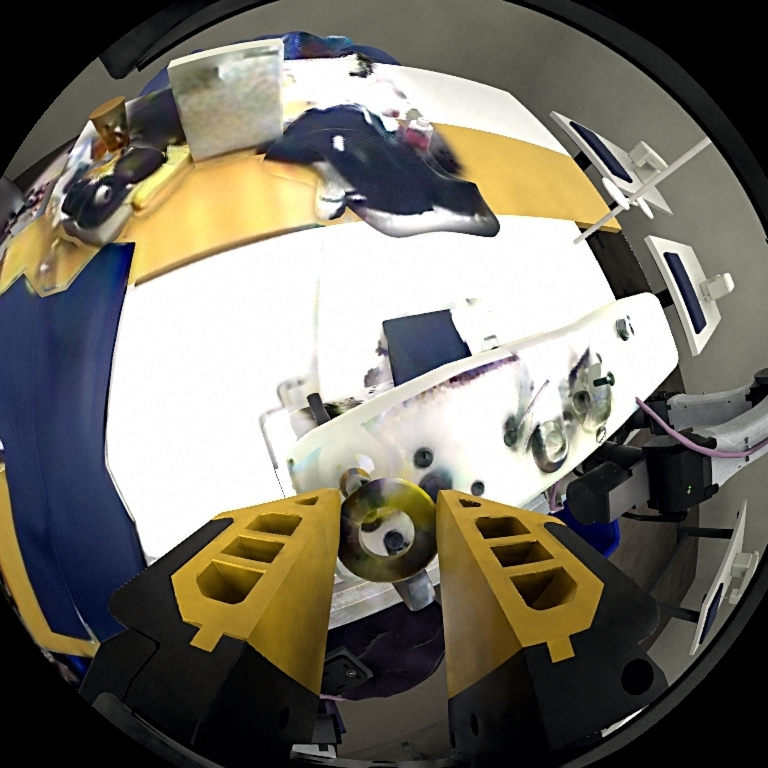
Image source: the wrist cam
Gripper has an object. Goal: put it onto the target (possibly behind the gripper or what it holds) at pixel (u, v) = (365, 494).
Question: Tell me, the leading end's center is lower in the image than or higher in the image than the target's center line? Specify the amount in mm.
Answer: Lower, 10.1 mm
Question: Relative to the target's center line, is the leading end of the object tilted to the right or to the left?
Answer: Right
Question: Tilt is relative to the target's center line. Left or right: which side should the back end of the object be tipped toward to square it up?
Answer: Right
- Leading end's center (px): (386, 530)
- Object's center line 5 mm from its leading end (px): (385, 533)
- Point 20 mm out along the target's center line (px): (377, 504)
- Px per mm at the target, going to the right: 2.6
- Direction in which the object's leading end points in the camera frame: [0.03, 0.26, 0.97]
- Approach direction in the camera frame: [-0.24, 0.20, 0.95]
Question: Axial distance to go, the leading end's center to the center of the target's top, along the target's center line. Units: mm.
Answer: Can't tell exactly from nearly end-on: probably 12 to 25 mm. A side view would help.
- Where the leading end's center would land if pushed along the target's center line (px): (375, 519)
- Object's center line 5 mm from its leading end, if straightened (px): (390, 534)
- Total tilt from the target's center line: 16 degrees
